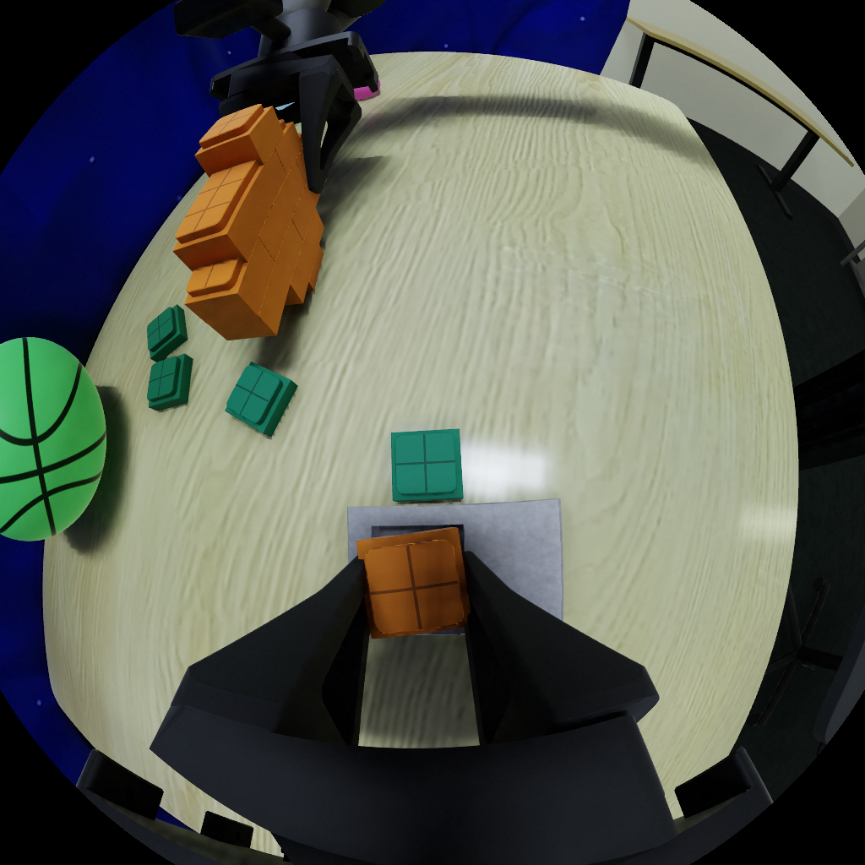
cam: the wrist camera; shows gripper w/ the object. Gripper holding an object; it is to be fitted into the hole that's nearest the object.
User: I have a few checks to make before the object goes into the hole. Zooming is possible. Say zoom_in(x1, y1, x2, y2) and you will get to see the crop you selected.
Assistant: zoom_in(290, 470, 480, 660)
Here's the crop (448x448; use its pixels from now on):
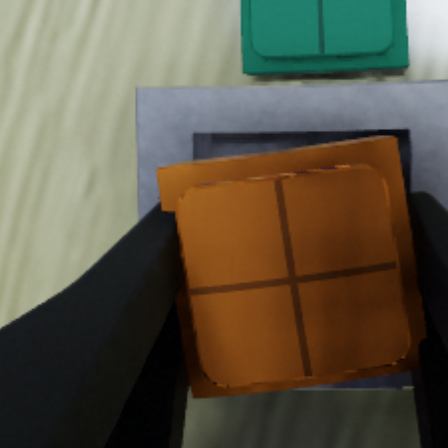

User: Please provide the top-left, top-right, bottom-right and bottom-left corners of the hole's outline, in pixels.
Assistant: (192, 132), (410, 128), (416, 342), (199, 342)

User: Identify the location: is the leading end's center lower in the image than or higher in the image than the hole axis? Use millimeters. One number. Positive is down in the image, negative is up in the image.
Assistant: 0.5

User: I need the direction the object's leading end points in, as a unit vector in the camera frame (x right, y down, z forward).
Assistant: [-0.04, 0.26, 0.96]

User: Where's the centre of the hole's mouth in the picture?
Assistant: (303, 240)

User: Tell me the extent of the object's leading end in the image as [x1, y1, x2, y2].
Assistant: [177, 134, 413, 361]

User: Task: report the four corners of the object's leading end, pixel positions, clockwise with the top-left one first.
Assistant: (177, 162), (382, 134), (413, 333), (208, 361)

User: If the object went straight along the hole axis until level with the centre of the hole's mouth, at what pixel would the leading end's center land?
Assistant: (300, 243)

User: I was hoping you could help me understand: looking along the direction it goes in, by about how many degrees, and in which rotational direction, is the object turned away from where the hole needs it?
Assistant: 6.7° counterclockwise

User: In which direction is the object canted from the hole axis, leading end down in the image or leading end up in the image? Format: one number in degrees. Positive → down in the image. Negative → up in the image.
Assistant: 1.6

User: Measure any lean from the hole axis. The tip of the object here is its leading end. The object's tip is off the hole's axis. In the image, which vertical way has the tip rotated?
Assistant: Down

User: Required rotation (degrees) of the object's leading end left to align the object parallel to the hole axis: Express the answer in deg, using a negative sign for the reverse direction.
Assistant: -6.1

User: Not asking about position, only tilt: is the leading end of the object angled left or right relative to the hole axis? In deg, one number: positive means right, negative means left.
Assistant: -6.1

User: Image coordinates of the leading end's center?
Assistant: (295, 251)
